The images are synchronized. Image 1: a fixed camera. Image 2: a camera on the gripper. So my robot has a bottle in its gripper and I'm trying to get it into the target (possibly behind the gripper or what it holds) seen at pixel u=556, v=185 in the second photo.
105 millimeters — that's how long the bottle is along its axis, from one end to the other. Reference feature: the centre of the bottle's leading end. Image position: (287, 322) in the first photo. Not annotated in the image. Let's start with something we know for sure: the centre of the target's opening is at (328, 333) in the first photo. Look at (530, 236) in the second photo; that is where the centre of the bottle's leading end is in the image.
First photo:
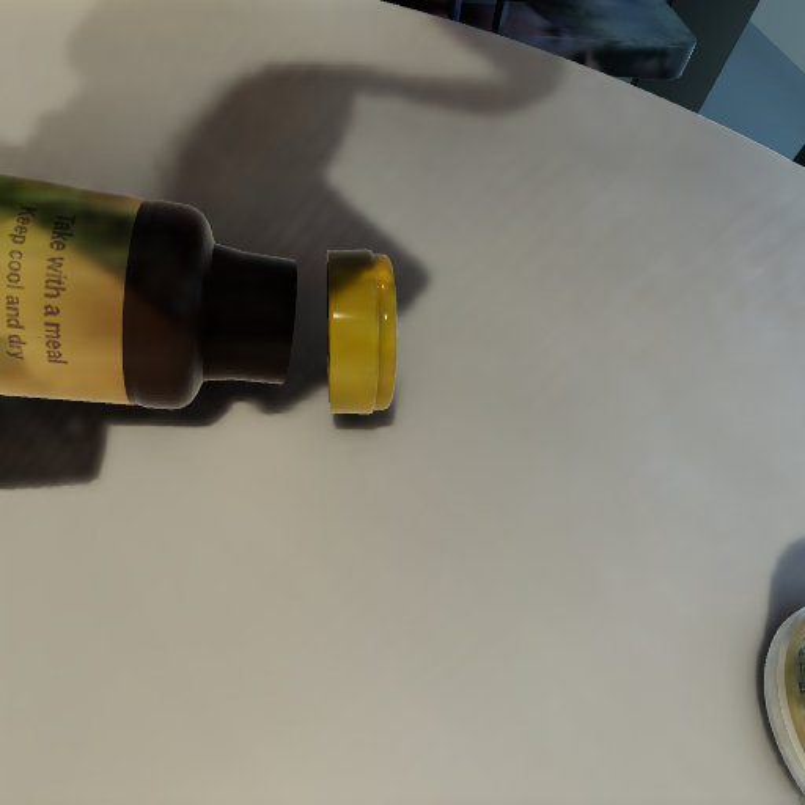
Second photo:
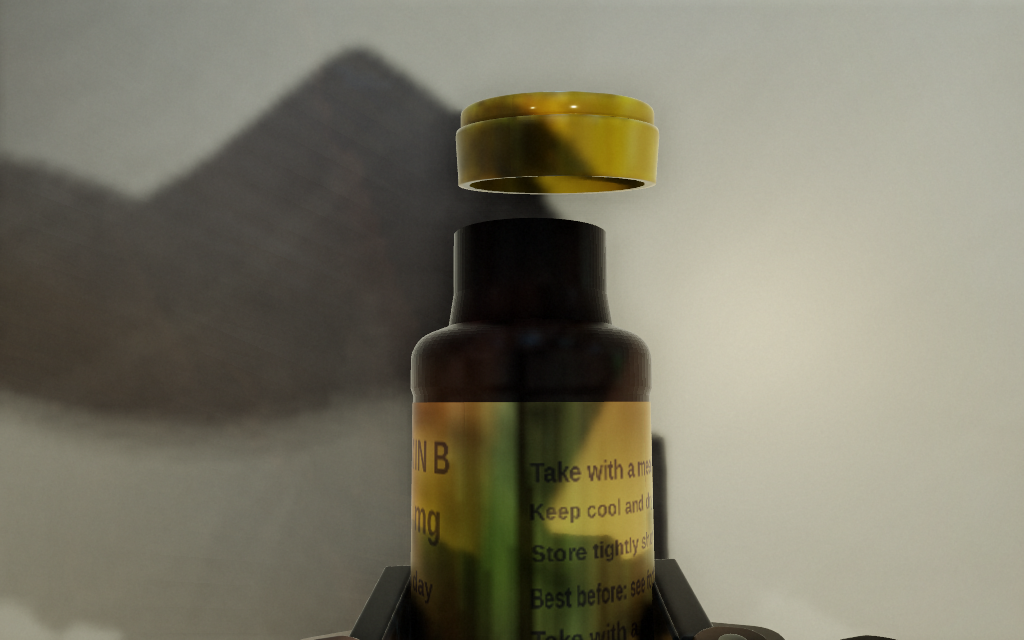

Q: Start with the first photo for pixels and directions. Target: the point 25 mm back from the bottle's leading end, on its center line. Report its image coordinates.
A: (185, 310)
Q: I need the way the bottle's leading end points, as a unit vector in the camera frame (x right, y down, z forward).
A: [0.95, 0.08, 0.30]
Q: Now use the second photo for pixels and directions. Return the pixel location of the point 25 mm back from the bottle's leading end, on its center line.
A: (530, 354)
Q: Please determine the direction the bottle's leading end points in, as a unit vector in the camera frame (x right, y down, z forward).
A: [0.00, -0.99, 0.11]
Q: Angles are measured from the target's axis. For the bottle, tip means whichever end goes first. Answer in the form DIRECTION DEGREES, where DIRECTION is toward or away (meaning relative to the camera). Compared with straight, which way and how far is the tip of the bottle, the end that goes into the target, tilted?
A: away 11
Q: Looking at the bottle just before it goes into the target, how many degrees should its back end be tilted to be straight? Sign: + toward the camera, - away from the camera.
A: -11°
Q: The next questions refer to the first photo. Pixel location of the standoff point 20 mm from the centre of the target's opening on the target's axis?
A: (247, 332)
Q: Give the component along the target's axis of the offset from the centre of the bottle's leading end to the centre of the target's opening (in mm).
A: 10.3 mm
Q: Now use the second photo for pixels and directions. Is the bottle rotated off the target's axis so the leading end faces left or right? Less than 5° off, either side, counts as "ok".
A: ok
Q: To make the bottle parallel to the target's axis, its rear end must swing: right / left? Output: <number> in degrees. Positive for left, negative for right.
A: 1
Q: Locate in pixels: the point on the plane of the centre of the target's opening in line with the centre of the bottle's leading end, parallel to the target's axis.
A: (529, 187)
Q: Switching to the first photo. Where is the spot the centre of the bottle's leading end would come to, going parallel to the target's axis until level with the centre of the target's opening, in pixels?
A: (327, 322)
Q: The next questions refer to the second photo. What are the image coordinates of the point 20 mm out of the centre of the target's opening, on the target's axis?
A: (556, 282)
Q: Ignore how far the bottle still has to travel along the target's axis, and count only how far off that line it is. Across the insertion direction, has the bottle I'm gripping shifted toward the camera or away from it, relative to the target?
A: It has shifted away from the camera.
